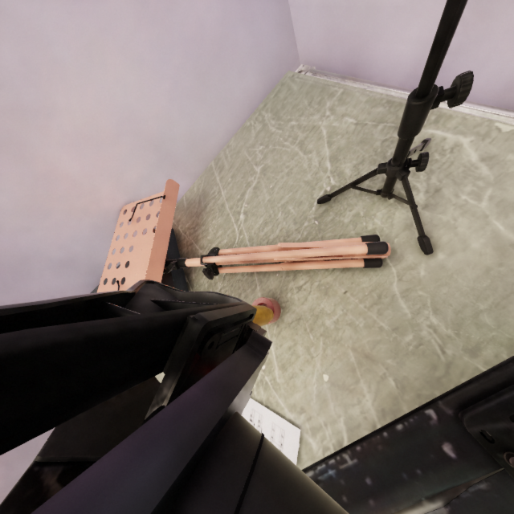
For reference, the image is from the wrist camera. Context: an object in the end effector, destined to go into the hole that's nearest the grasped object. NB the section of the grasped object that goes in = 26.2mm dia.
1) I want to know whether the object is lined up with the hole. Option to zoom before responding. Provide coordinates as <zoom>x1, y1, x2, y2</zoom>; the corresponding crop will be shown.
<zoom>220, 260, 320, 360</zoom>
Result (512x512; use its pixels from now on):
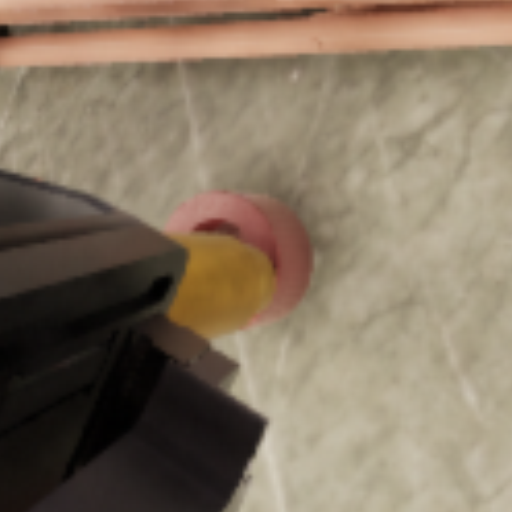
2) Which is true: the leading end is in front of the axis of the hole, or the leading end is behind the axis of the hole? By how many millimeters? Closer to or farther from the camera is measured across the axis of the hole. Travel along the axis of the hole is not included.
In front, 10.7 mm
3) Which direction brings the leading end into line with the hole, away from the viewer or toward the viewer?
Away
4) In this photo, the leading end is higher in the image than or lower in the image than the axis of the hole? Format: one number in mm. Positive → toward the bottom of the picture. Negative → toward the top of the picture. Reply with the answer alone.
7.3
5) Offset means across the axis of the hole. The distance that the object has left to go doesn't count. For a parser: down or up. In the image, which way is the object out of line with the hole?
down
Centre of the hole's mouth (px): (215, 260)
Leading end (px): (245, 280)
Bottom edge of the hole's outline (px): (220, 303)
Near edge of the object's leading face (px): (276, 277)
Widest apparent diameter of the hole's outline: 85 px
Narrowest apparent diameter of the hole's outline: 72 px
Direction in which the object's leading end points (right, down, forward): [0.47, 0.25, 0.85]
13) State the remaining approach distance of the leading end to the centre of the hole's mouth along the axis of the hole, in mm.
Unclear from this far: about 0 to 17 mm. A closer look would help.
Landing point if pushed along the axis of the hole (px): (246, 280)
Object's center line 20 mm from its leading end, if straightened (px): (219, 283)
